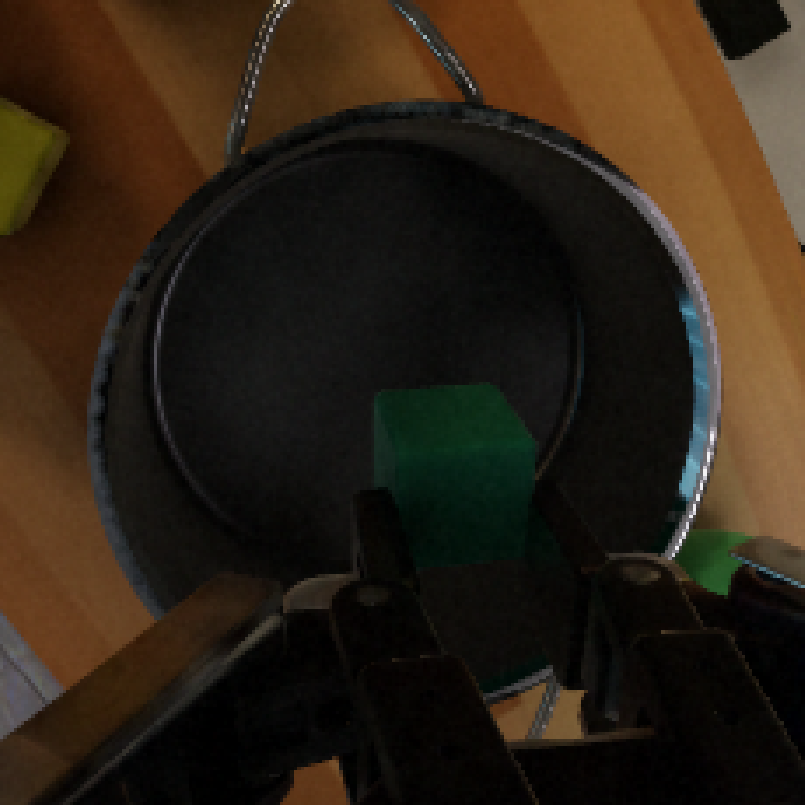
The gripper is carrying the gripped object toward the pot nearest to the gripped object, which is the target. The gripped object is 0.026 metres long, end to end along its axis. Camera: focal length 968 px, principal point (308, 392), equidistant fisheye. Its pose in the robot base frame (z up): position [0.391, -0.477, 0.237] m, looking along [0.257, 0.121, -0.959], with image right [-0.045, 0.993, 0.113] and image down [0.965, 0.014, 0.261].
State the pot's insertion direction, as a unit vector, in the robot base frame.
[0.00, 0.00, -1.00]
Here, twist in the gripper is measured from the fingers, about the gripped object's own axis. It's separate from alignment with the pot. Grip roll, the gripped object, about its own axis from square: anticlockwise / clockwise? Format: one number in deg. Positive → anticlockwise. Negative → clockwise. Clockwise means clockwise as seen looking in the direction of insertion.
0
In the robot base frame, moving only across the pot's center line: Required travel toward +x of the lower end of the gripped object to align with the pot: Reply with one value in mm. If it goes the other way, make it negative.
0.9
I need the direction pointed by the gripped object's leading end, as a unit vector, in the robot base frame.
[-0.14, 0.00, -0.99]
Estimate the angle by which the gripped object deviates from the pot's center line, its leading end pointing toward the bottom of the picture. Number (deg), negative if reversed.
-8
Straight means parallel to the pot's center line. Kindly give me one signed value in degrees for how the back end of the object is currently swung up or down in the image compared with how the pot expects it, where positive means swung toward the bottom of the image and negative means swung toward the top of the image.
+8°
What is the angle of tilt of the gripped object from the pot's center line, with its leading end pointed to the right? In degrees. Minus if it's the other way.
0
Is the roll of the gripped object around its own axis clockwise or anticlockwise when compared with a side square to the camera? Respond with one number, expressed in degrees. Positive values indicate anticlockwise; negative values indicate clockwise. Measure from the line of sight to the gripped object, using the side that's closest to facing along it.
-25
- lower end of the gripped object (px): (434, 441)
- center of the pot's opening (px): (428, 442)
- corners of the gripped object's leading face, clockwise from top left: (372, 388), (496, 379), (490, 489), (372, 500)
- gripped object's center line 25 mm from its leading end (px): (466, 506)
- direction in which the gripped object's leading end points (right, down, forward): [-0.11, -0.40, 0.91]
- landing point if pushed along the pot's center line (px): (431, 438)
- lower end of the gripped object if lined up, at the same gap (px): (430, 445)
